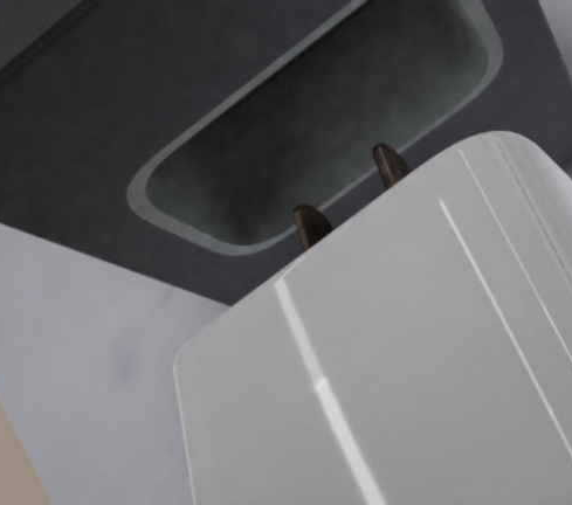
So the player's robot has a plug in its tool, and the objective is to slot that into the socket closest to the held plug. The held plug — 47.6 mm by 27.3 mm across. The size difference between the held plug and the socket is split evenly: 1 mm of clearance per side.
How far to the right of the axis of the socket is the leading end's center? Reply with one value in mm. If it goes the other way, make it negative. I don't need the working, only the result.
-1.2
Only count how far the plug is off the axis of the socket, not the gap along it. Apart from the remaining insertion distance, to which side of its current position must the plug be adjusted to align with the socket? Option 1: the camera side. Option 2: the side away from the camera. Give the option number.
2
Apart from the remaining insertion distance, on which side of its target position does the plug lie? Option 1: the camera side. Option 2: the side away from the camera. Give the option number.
1
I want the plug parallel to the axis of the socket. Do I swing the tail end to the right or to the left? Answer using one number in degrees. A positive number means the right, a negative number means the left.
+7.4
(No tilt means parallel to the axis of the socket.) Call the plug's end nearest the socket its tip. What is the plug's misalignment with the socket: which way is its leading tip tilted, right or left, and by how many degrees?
Right, 7.4 degrees
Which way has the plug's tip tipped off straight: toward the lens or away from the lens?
Away from the lens, by 6.9°.
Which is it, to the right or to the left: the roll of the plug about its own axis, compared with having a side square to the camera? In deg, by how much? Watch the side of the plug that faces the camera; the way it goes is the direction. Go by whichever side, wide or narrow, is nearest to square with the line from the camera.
27.2 degrees left
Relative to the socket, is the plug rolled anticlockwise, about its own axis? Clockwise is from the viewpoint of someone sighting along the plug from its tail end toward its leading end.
yes
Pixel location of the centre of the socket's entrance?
(327, 127)
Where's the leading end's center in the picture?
(346, 178)
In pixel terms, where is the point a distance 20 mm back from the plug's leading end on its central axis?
(393, 309)
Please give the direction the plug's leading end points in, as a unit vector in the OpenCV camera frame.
[-0.32, -0.78, 0.54]
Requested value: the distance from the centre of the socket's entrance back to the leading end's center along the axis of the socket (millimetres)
13.9
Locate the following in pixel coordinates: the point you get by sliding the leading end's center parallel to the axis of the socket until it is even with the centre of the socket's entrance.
(303, 103)
